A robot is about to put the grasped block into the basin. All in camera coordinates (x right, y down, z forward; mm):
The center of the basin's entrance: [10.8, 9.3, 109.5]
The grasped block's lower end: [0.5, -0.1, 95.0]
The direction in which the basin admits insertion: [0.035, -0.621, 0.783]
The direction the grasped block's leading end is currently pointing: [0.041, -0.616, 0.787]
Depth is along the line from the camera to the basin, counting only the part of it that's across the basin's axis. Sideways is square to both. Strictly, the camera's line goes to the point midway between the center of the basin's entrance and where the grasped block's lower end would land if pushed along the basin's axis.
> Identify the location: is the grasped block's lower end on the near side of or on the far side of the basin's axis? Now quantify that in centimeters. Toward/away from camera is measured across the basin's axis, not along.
1.68 cm to the near side
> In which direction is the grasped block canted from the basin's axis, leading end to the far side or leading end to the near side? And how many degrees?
0°
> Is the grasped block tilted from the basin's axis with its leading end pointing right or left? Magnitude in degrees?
0°
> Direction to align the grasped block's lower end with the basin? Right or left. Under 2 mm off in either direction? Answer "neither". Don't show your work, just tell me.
right
